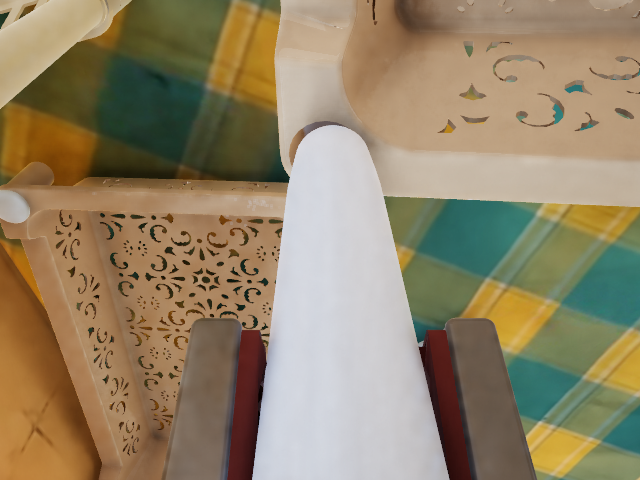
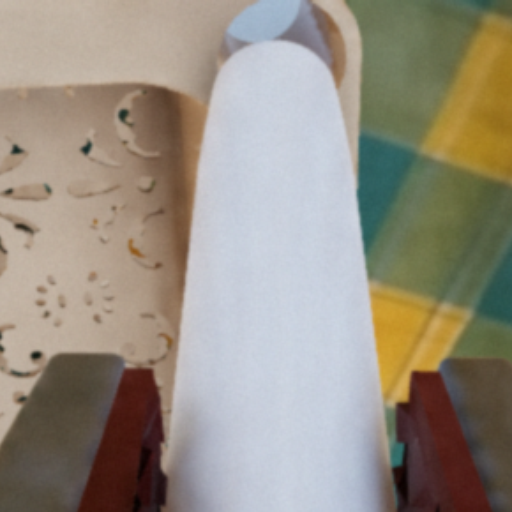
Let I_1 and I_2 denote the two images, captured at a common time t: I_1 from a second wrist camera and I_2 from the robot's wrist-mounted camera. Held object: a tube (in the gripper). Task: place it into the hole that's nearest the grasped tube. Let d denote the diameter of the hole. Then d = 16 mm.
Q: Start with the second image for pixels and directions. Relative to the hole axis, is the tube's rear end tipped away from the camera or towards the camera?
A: Away
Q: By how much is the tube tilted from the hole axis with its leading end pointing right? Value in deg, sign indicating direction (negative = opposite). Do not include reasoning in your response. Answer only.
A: 8.3
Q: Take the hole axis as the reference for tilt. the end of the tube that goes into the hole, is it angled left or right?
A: right
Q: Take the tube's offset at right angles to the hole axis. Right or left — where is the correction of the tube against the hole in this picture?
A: Right
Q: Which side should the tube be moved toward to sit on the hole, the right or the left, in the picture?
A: right
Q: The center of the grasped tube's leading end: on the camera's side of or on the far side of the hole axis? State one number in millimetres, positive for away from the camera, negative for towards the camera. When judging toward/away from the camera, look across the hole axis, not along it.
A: 2
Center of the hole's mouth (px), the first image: (327, 156)
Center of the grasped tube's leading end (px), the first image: (332, 160)
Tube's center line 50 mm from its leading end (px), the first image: (339, 293)
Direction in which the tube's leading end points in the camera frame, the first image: [0.00, -0.46, 0.89]
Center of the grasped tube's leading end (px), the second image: (274, 97)
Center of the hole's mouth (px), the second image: (282, 62)
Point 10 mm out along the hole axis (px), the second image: (292, 89)
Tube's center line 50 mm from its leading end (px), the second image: (277, 377)
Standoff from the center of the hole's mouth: 6 mm
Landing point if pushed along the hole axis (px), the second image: (269, 80)
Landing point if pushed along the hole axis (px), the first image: (335, 146)
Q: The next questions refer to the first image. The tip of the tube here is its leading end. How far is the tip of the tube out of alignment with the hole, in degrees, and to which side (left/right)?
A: 4.7 degrees, left
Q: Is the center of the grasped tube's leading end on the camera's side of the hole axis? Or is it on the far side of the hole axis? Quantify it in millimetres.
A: Camera's side, 3 mm
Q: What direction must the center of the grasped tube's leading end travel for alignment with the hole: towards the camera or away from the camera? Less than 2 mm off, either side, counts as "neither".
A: Away
